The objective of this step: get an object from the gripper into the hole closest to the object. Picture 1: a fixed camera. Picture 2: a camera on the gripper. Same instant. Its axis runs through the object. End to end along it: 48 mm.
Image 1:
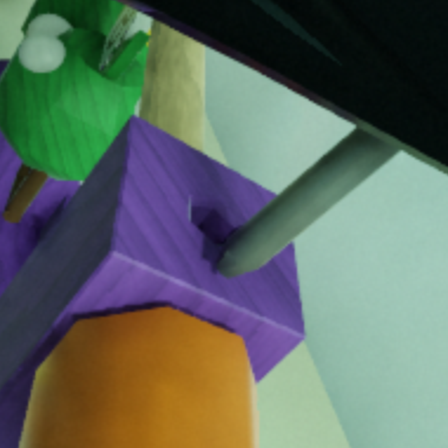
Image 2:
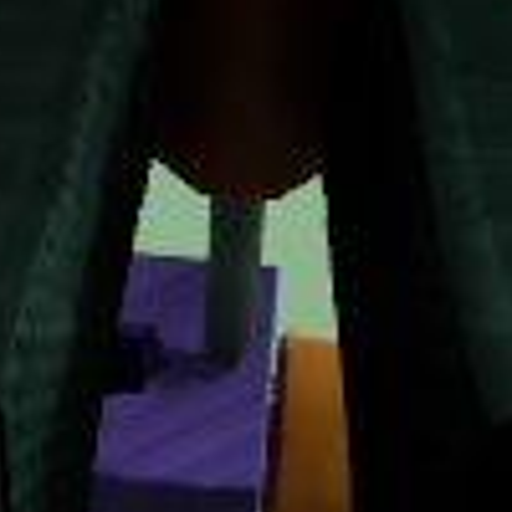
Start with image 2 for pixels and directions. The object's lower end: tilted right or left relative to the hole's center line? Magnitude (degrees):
0°
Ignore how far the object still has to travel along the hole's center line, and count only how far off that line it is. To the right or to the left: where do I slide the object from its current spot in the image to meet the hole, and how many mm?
To the left, 8.5 mm
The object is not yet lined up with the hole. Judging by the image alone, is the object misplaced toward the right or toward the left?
Toward the right
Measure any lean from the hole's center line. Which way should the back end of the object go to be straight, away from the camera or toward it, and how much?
Toward the camera, 8 degrees.
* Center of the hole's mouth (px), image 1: (217, 221)
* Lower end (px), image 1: (222, 270)
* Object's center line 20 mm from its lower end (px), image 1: (371, 145)
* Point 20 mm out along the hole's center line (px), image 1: (333, 87)
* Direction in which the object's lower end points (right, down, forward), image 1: [-0.75, 0.57, 0.34]
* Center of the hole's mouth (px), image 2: (119, 357)
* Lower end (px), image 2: (227, 363)
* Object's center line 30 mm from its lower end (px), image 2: (245, 81)
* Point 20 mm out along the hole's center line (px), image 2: (121, 206)
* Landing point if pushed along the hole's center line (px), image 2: (226, 367)
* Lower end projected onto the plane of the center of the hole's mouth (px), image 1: (219, 274)
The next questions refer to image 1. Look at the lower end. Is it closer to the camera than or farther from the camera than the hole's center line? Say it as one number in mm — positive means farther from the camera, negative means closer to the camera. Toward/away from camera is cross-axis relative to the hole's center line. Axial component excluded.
-7.6
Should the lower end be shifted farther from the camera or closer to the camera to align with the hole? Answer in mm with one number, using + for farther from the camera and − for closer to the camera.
7.6
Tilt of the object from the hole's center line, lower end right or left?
Left
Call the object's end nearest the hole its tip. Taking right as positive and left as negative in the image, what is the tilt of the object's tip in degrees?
-7°
